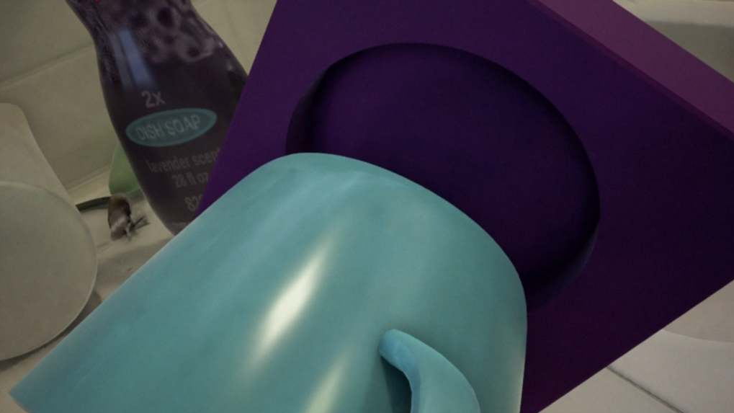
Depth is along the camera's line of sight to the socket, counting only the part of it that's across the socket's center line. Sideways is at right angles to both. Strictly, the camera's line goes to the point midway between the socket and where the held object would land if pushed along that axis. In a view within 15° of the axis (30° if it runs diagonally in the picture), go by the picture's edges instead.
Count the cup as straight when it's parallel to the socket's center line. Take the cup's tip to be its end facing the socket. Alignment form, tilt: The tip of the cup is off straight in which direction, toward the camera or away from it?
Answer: The tip is off straight by 23° toward the camera.

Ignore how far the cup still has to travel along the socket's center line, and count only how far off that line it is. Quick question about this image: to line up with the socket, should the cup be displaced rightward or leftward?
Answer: It should be displaced rightward.

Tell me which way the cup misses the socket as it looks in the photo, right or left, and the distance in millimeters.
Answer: Left, 2.8 millimeters

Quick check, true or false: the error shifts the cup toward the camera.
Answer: False

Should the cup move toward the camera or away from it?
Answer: toward

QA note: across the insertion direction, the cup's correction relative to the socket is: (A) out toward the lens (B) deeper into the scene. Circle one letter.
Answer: A
